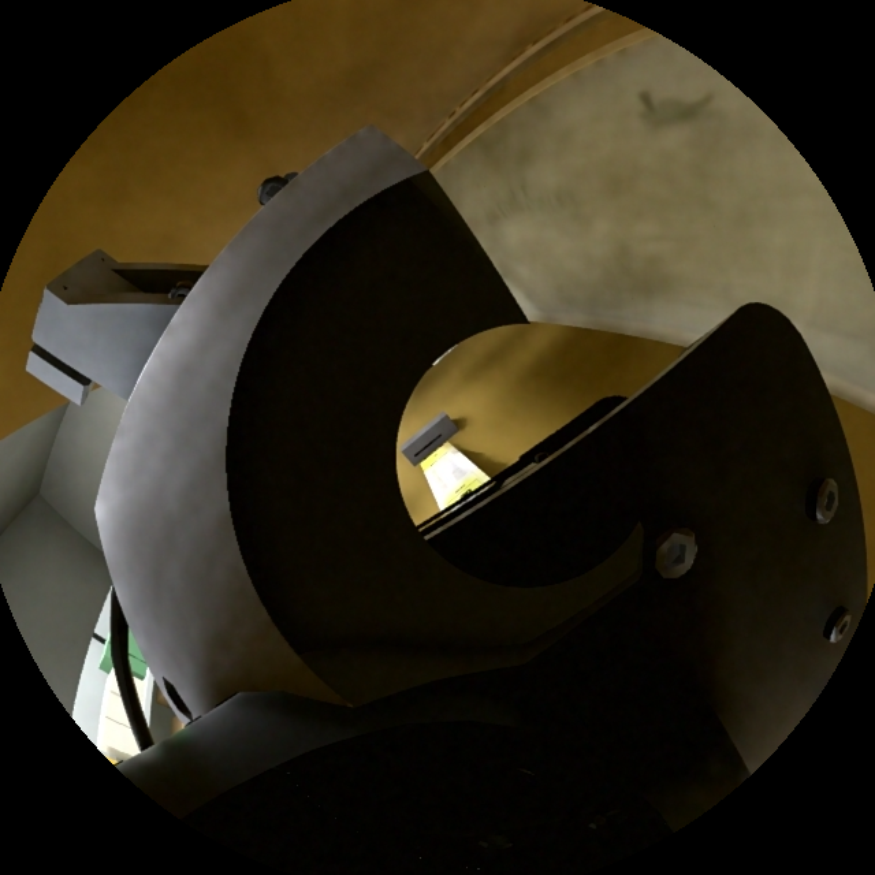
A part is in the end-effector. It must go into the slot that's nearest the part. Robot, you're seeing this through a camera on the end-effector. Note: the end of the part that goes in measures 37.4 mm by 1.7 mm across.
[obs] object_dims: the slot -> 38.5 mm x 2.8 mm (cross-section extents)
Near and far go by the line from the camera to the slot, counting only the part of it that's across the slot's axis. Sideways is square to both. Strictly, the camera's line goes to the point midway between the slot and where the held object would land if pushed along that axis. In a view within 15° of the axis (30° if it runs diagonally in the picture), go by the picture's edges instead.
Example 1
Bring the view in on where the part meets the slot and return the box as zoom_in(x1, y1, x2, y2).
zoom_in(360, 380, 500, 520)
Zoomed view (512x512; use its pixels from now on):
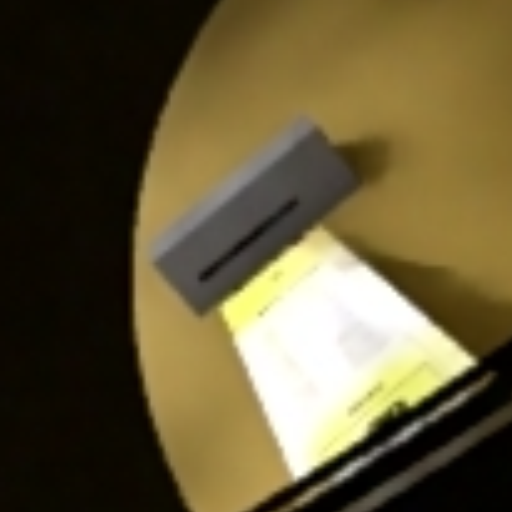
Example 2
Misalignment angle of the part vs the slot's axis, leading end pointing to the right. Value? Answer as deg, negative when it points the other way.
-3
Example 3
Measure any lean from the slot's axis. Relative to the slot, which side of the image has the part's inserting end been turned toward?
Left
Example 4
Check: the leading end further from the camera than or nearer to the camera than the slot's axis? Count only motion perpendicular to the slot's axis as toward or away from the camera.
further
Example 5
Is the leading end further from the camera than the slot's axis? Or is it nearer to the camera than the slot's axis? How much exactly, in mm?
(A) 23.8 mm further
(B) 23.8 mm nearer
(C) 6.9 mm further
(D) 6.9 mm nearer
C
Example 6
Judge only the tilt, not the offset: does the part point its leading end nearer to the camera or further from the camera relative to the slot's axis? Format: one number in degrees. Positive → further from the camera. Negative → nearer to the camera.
5
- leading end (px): (271, 268)
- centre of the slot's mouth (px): (248, 239)
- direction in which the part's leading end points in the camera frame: [-0.14, -0.14, 0.98]
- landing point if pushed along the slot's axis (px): (266, 256)
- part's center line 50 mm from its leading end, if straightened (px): (296, 324)
